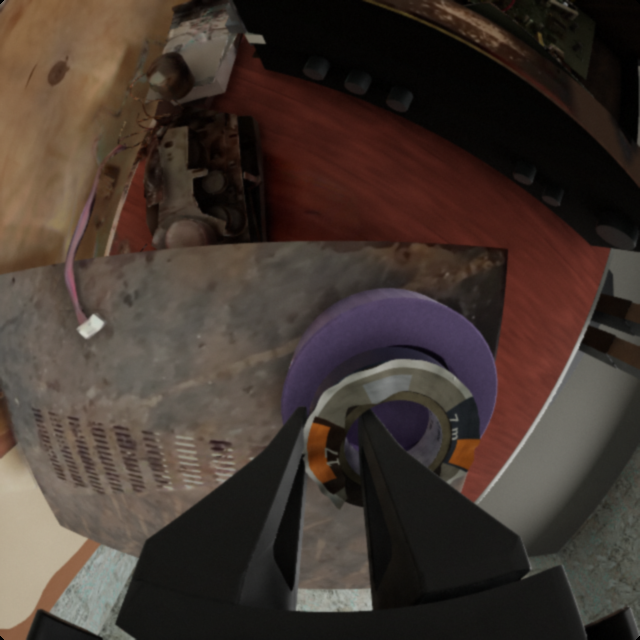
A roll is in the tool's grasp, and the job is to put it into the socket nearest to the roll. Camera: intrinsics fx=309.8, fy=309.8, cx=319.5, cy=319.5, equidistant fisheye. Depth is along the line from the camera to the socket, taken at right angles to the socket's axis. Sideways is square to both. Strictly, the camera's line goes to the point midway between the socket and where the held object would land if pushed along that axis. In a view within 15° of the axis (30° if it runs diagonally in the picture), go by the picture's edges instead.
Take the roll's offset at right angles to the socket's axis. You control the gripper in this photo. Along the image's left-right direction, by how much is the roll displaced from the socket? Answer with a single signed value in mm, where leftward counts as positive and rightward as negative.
+5.0 mm

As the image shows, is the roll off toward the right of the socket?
No

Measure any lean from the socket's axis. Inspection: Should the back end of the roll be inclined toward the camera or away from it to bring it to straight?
The back end should be inclined 4.3° away from the camera.

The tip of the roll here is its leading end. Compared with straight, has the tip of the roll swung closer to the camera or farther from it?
farther

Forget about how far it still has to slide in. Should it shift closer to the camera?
No

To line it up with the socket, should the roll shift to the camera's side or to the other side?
the other side

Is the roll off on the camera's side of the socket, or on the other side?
the camera's side
